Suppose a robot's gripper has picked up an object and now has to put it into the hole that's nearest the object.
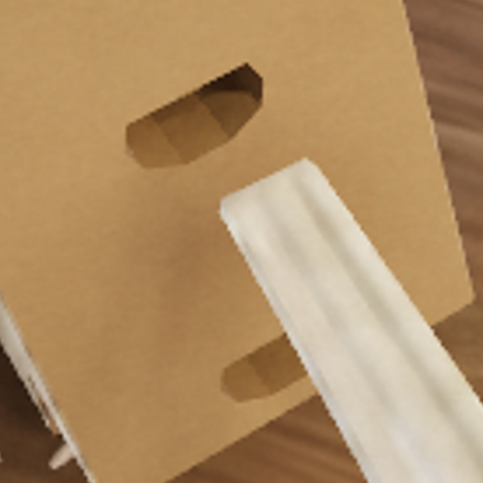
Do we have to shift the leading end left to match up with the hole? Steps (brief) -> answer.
Leading end at [268, 188], hole at [197, 123]
Gap along the axis ≈ 12.3 mm
Pushed straight in, it lands at [212, 113]
Its miss has a component of 17.6 px right
Scale that way ≈ 10.28 px/mm
Offset = 17.6 / 10.28 = 1.7 mm
So: yes

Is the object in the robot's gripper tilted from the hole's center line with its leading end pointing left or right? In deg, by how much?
right, 3°

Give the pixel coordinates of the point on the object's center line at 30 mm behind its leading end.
[407, 412]

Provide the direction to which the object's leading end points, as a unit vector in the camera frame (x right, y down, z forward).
[-0.52, -0.60, 0.61]

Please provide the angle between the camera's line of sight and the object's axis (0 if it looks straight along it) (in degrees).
50°

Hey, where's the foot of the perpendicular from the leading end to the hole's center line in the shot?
[253, 199]

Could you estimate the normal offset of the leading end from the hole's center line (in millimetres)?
1.7 mm
